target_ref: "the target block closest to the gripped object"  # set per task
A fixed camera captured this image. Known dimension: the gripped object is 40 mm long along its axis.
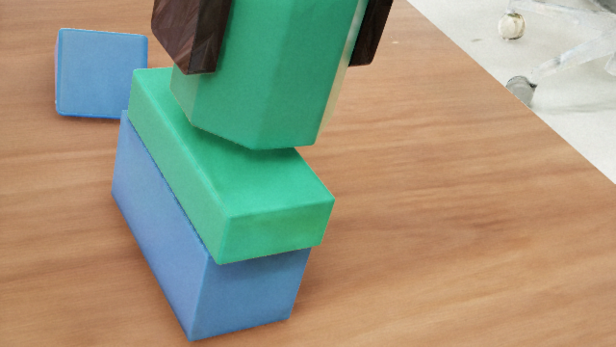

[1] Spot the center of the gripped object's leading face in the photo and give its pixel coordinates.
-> [251, 103]

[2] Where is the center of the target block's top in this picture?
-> [229, 129]

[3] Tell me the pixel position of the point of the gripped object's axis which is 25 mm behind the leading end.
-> [274, 13]

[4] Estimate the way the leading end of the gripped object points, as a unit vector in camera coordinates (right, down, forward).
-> [-0.25, 0.79, 0.56]

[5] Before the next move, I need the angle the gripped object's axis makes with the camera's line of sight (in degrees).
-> 59°

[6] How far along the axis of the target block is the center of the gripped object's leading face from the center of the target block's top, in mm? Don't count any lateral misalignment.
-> 5.4 mm

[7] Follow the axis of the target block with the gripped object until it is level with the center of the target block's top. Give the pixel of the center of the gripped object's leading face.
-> [247, 121]

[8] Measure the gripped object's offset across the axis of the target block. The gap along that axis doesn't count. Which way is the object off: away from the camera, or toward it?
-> away
